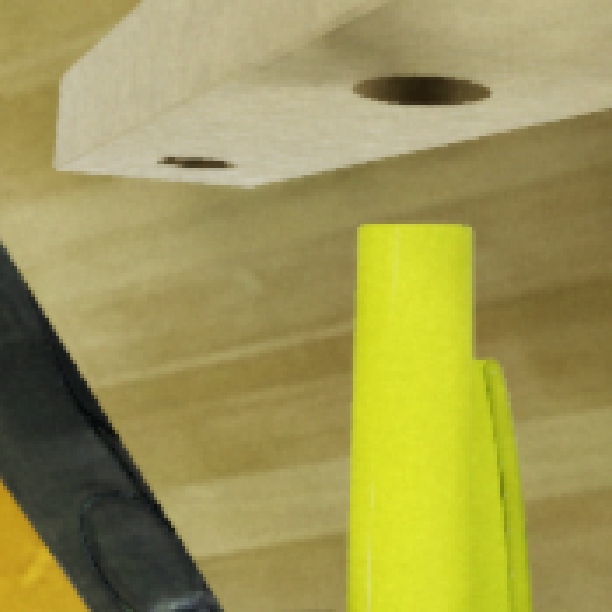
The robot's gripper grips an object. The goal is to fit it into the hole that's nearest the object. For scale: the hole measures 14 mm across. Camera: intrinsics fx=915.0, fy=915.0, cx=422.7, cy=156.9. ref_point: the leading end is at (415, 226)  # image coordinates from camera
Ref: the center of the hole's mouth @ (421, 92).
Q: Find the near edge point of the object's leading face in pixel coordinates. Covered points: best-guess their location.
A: (415, 222)
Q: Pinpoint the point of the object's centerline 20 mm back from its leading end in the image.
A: (414, 448)
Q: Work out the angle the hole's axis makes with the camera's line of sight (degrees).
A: 78
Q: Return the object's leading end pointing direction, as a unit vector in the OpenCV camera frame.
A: [0.00, -0.99, 0.13]
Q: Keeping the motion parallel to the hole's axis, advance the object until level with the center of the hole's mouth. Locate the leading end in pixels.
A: (419, 81)
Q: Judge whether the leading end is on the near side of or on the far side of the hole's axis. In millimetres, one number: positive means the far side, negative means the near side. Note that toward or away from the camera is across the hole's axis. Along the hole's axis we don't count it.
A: -5
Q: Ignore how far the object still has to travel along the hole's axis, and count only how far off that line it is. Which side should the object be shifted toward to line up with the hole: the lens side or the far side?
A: the far side
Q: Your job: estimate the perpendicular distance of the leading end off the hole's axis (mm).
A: 5
